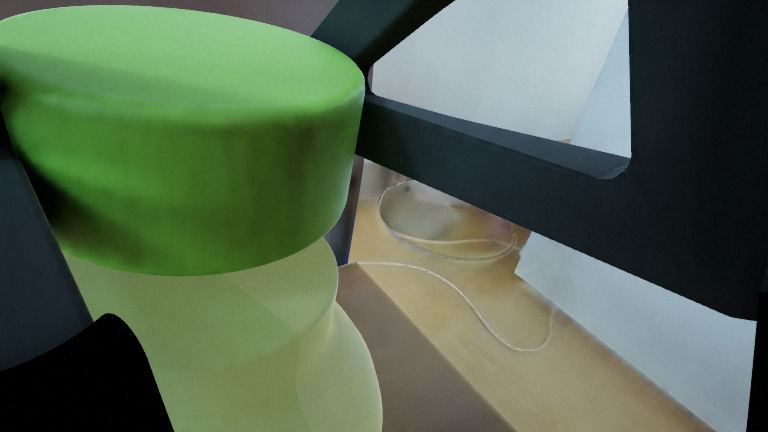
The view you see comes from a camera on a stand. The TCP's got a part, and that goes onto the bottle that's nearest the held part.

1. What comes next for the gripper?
Shift the part 12.3 mm nearer to the camera. Then slide it straight on.
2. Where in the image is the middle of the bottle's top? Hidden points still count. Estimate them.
[205, 261]
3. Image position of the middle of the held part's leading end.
[203, 181]
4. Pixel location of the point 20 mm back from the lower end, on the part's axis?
[198, 60]
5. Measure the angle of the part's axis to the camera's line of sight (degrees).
59 degrees
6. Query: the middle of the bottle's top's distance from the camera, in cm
7.3 cm
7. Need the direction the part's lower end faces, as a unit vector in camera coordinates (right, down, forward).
[-0.19, 0.82, 0.54]
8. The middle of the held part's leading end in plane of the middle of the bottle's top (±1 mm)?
no
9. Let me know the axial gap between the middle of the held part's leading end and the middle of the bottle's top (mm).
7.3 mm
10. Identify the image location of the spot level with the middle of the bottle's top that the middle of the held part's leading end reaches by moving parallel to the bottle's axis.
[204, 217]
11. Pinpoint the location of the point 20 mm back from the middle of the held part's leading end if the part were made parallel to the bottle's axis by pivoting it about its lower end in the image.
[199, 59]
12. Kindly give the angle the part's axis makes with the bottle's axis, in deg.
2 degrees
